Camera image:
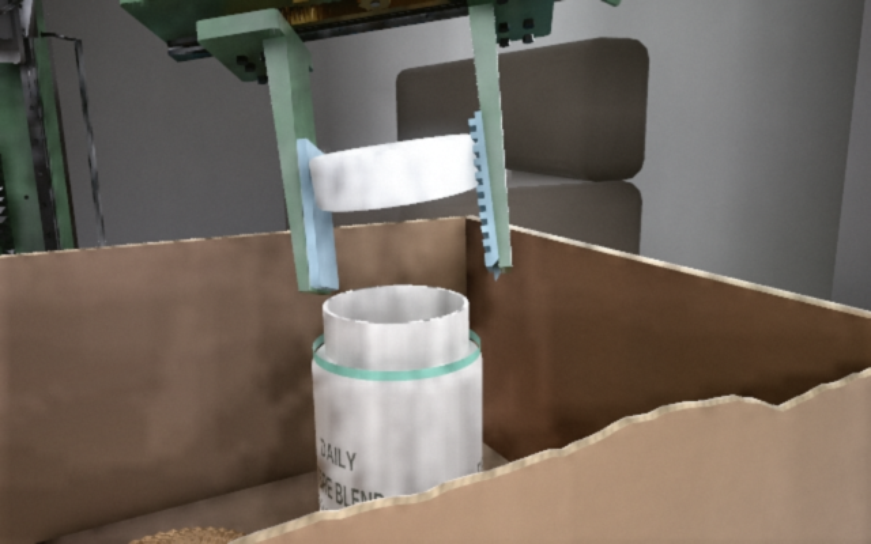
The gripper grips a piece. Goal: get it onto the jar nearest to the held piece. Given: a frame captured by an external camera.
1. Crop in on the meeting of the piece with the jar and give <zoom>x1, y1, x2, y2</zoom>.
<zoom>270, 110, 570, 410</zoom>
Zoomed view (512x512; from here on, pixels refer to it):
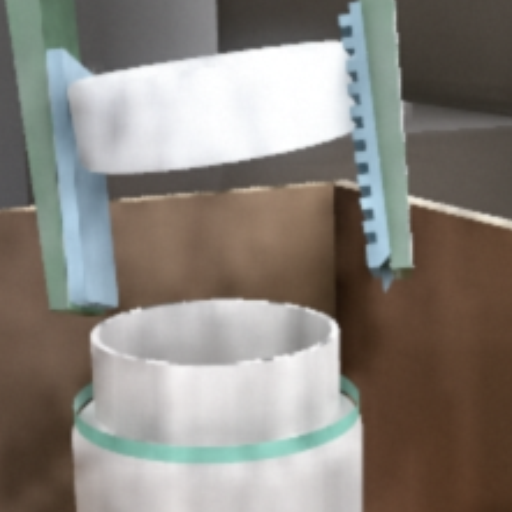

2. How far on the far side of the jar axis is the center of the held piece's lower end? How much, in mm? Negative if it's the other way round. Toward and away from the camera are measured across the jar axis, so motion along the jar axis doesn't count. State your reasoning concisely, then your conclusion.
Bottom at (220,147), jar at (215,329)
Gap along the axis ≈ 29.5 mm
Pushed straight on, it lands at (224,305)
Its miss has a component of 23.1 px farther from the camera
Scale that way ≈ 1.41 px/mm
Offset = 23.1 / 1.41 = 16.4 mm
Final answer: 16.4

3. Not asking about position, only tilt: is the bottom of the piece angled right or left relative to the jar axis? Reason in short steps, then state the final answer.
Bottom at (220,147)
10 mm back along its center line: (211,92)
If it were straight, that would be at (219,92)
The difference has a component of 7.2 px left
At about 5.57 px/mm, that's 7.2 / 5.57 = 1.3 mm
Its top leans asin(1.3 / 10) = 7° that way, so its bottom points right
Final answer: right
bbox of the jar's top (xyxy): [91, 299, 339, 365]
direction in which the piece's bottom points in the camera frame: [0.14, 0.97, 0.22]
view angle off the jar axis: 75°
